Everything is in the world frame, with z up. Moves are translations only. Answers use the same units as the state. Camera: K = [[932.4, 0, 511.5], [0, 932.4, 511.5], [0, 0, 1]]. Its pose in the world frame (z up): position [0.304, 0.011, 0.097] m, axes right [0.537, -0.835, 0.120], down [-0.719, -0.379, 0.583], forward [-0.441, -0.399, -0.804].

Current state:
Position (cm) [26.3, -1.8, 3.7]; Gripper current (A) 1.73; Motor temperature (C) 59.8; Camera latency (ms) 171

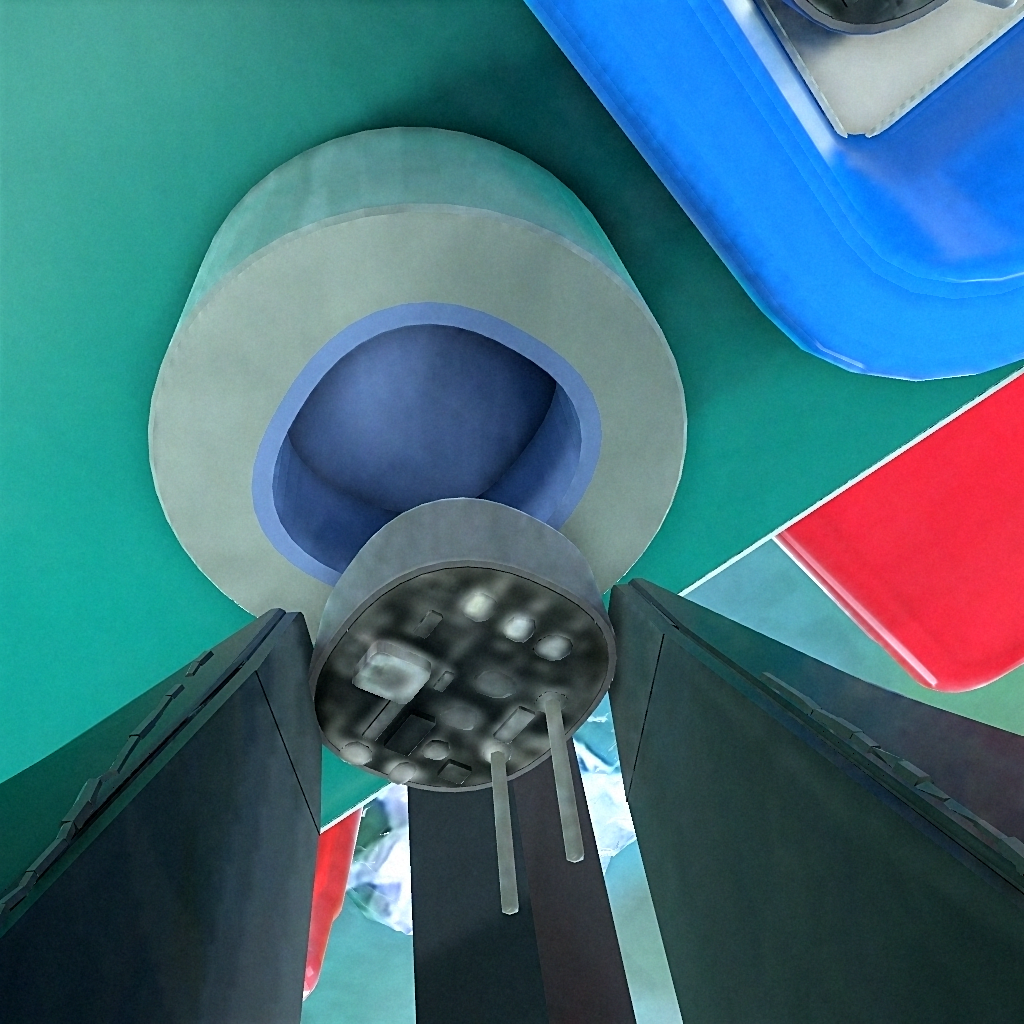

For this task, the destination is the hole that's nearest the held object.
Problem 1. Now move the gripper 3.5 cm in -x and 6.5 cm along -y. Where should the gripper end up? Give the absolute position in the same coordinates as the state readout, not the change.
[22.8, -8.3, 3.7]

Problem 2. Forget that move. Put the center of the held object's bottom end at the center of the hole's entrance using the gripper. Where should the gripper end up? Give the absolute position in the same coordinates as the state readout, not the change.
[27.2, -1.0, 3.1]
